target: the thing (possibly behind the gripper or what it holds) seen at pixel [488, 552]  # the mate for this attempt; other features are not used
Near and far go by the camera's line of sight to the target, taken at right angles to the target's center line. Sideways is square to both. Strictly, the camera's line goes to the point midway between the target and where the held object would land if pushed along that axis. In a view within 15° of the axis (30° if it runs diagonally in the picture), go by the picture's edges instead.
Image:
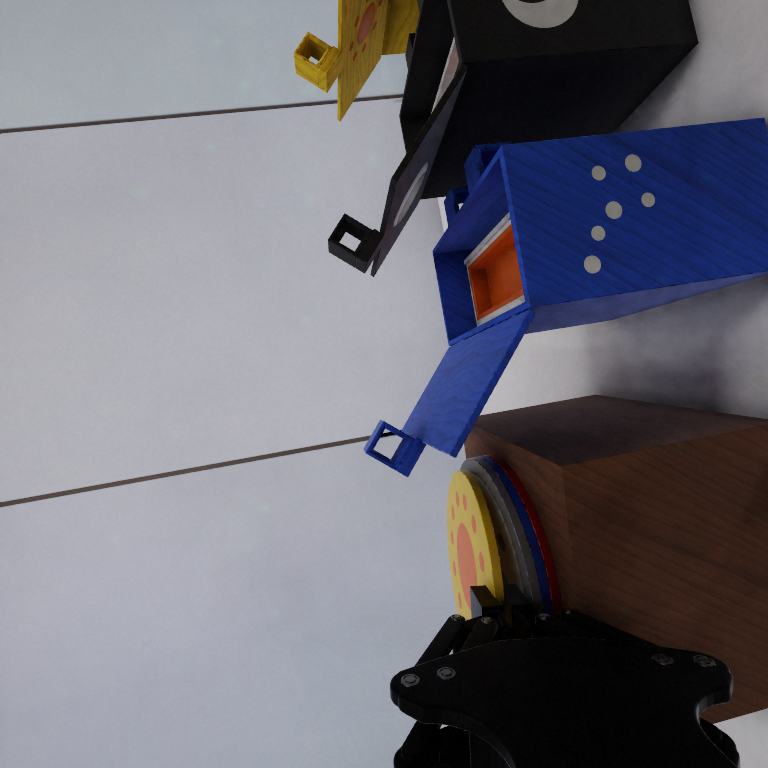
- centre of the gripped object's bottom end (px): (474, 565)
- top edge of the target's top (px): (463, 460)
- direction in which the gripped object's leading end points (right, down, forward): [1.00, -0.04, 0.06]
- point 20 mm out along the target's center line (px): (449, 561)
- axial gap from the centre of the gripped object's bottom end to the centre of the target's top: 7.5 mm
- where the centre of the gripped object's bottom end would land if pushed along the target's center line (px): (488, 561)

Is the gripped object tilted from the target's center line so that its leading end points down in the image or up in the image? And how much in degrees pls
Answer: down, 8 deg

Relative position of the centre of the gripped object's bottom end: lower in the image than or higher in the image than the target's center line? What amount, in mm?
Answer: lower, 4.1 mm
